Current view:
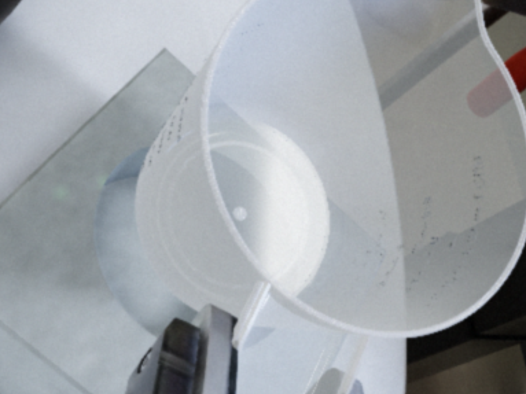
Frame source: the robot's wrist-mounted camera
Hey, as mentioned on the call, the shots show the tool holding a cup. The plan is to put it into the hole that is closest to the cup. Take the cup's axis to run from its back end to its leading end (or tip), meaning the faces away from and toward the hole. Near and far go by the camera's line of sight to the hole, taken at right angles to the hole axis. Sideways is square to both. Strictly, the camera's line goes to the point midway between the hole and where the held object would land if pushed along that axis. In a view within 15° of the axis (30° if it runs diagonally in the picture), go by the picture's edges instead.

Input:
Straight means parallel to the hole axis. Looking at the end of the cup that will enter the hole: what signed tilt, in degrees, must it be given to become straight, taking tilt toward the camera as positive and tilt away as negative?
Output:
16°

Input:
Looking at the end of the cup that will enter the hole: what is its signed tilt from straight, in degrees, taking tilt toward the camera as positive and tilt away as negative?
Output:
-16°

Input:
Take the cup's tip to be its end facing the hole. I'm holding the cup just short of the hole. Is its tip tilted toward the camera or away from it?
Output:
Away from the camera.

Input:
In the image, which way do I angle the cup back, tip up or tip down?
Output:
Tip down
